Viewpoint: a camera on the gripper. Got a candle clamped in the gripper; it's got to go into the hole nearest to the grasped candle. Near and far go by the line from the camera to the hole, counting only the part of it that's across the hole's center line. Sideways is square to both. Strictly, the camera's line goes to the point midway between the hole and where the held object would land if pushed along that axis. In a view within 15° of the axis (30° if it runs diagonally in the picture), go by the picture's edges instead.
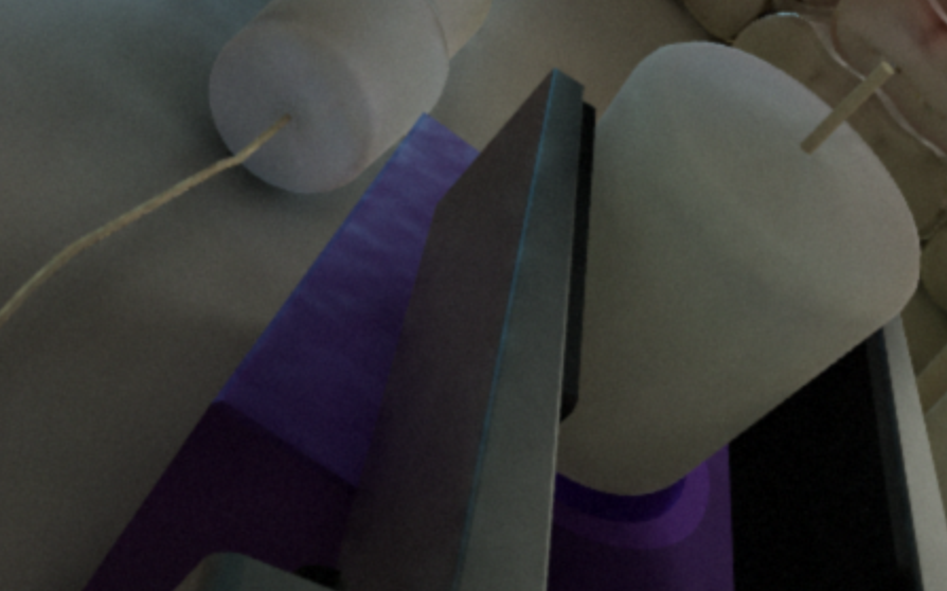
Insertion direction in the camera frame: [-0.57, 0.65, 0.50]
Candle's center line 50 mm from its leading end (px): (840,112)
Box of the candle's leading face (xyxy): [463, 279, 689, 500]
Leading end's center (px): (580,385)
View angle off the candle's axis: 51°
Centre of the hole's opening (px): (567,398)
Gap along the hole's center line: 0.004 m
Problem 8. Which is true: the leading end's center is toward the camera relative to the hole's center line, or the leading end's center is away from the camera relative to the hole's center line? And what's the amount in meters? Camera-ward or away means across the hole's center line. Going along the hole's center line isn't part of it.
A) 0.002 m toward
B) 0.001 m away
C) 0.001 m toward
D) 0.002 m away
A
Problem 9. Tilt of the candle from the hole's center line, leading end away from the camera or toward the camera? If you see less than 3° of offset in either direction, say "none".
Away
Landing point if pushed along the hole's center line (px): (562,405)
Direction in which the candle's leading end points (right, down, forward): [-0.53, 0.58, 0.62]
